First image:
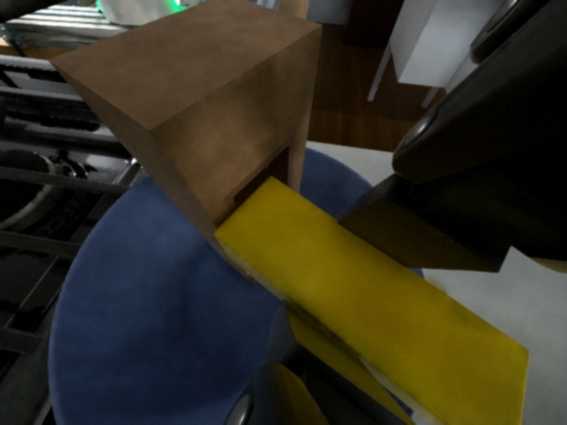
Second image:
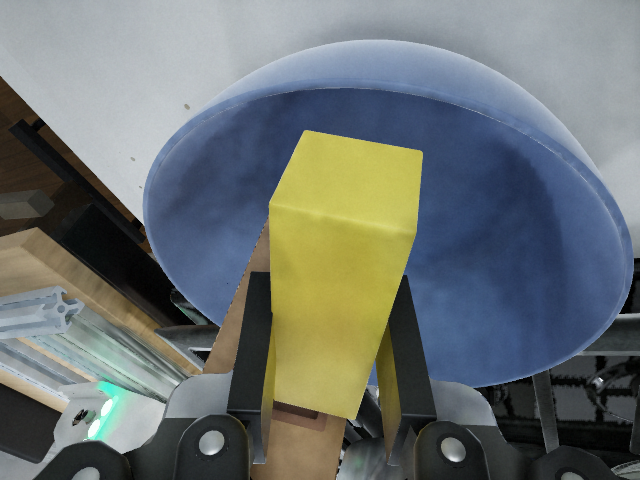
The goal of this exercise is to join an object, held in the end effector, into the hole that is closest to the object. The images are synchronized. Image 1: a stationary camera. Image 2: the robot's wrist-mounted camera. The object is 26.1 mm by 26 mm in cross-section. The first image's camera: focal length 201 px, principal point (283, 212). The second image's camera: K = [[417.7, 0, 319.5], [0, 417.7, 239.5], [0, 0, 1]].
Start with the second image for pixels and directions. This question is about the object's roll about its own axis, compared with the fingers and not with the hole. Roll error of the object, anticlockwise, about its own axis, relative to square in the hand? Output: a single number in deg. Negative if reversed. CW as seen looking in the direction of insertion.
-12
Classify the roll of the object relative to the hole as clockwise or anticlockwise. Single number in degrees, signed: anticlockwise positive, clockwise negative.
0
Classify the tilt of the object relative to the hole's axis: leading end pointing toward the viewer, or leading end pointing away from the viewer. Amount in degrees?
Toward, 5°
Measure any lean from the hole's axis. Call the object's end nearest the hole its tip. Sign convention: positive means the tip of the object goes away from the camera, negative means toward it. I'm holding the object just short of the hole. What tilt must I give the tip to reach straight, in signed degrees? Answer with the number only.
5
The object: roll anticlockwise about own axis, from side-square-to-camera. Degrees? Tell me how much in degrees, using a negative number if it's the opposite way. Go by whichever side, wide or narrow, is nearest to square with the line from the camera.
-4
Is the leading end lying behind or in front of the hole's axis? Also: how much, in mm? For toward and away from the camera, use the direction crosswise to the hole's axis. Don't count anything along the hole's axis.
In front, 1 mm
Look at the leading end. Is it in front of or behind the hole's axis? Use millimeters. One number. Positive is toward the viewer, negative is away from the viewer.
+1
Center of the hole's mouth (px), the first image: (266, 193)
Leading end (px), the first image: (247, 219)
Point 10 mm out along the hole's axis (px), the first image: (287, 207)
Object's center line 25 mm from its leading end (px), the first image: (304, 262)
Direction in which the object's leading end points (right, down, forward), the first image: [-0.80, -0.57, 0.21]
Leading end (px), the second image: (322, 372)
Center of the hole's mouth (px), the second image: (285, 367)
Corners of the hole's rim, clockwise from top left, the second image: (258, 321), (334, 339), (316, 420), (231, 398)
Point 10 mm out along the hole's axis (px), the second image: (285, 354)
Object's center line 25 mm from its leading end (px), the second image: (328, 331)
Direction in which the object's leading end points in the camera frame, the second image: [-0.07, 0.70, 0.71]
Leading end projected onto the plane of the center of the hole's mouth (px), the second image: (322, 374)
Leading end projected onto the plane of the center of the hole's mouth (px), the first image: (244, 216)
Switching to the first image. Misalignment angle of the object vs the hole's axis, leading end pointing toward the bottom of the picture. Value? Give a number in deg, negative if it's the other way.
-1
